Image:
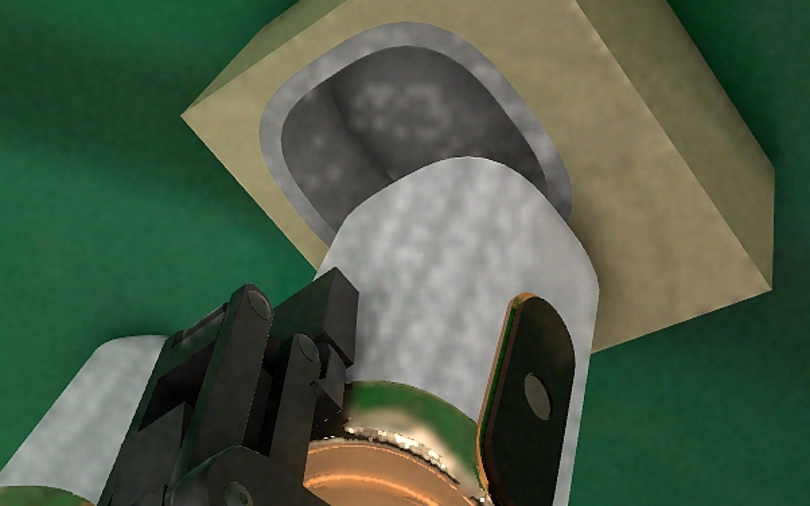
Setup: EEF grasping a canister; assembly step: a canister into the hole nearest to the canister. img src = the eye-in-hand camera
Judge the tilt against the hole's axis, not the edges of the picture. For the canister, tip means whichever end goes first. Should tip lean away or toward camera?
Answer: toward
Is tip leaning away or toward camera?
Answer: away
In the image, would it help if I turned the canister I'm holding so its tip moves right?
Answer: Yes
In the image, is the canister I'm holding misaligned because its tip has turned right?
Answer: No
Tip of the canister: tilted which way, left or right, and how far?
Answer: 2° to the left
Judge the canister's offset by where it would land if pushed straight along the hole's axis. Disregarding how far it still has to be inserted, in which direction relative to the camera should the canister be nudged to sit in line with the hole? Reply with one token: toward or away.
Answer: toward
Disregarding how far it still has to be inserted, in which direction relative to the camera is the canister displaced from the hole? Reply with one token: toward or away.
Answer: away
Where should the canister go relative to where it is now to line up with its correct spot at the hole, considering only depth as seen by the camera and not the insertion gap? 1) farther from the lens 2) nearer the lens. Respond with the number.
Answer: 2
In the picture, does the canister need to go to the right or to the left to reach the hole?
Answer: It needs to go to the left.
